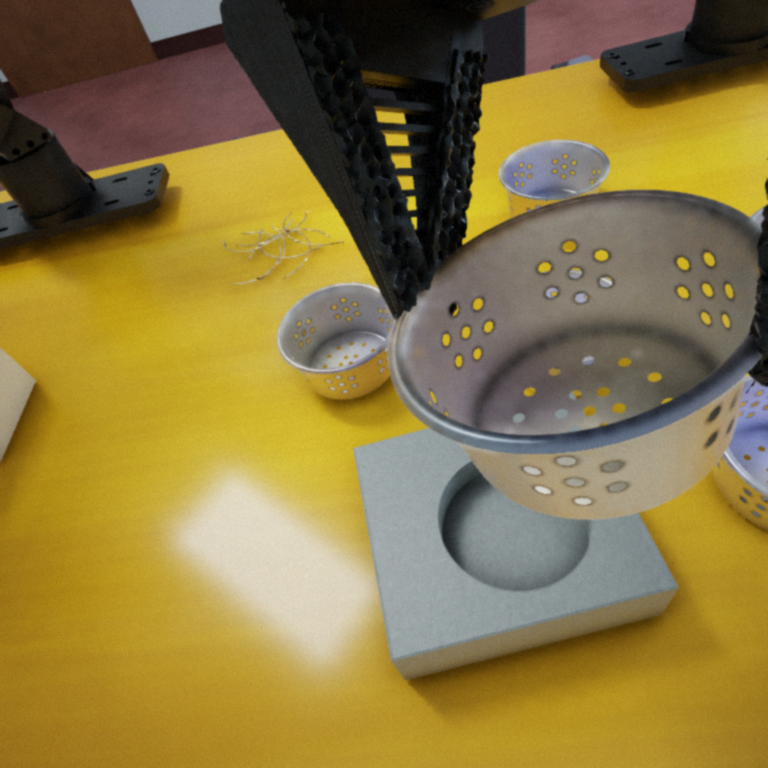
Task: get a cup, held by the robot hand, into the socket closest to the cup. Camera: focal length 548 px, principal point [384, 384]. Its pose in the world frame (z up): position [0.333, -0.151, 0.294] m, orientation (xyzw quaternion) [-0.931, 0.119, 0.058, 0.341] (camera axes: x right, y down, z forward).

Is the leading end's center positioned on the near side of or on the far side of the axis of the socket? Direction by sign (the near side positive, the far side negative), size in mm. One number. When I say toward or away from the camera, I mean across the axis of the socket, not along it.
22.3

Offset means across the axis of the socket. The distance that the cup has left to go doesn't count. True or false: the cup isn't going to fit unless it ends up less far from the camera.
False

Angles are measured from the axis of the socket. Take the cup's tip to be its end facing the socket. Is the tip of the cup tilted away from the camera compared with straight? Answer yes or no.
no

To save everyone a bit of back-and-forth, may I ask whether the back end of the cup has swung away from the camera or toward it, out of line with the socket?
Away

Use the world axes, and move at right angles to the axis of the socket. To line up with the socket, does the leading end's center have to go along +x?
No

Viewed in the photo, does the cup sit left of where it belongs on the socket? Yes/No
No

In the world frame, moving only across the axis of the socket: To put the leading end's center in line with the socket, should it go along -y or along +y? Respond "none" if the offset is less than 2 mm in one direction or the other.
+y

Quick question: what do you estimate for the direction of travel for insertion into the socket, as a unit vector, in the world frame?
[0.00, 0.00, -1.00]

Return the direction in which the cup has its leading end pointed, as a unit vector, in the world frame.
[0.21, -0.17, -0.96]

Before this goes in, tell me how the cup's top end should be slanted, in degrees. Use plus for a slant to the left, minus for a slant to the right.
-15°
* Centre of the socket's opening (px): [512, 515]
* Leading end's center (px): [589, 412]
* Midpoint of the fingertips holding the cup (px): [565, 351]
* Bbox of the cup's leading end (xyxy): [471, 327, 736, 523]
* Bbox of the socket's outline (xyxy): [438, 450, 591, 590]
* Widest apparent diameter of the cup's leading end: 268 px
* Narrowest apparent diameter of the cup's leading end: 193 px
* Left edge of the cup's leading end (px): [471, 423]
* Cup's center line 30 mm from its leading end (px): [563, 319]
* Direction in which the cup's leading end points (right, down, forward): [0.41, 0.67, 0.62]
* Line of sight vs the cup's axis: 41 deg
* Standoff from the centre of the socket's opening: 108.6 mm
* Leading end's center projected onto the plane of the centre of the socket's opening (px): [563, 574]
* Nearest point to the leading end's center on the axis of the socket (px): [508, 341]
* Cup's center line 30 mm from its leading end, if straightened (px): [604, 324]
